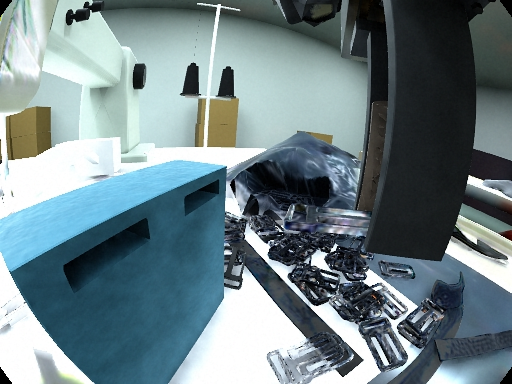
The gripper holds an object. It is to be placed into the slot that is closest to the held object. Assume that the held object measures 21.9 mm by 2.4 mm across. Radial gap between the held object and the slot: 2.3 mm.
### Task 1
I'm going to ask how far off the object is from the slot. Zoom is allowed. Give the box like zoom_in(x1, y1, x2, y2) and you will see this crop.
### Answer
zoom_in(140, 70, 420, 350)
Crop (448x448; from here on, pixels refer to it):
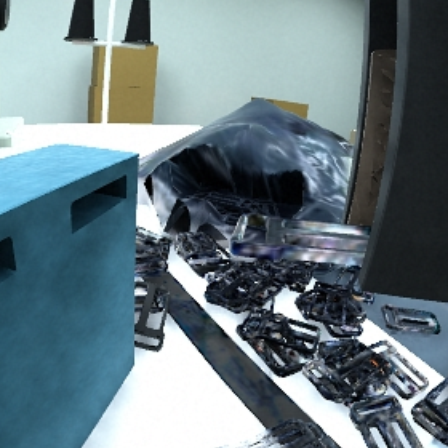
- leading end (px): (235, 230)
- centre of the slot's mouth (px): (102, 200)
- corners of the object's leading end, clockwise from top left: (241, 212), (240, 221), (227, 254), (228, 242)
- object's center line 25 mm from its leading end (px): (351, 241)
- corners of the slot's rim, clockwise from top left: (70, 203), (127, 173), (126, 198), (71, 234)
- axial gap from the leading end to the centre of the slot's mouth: 32.1 mm
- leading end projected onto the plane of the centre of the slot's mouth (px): (100, 204)
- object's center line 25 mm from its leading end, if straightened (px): (350, 250)
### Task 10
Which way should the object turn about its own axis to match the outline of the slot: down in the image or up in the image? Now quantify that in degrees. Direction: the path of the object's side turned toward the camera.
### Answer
down, 4°
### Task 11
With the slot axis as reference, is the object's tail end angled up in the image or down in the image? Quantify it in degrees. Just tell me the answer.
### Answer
up, 4°
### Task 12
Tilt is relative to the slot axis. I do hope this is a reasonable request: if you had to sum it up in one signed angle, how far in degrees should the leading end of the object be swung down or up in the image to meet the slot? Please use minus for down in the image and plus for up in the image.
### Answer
+4°
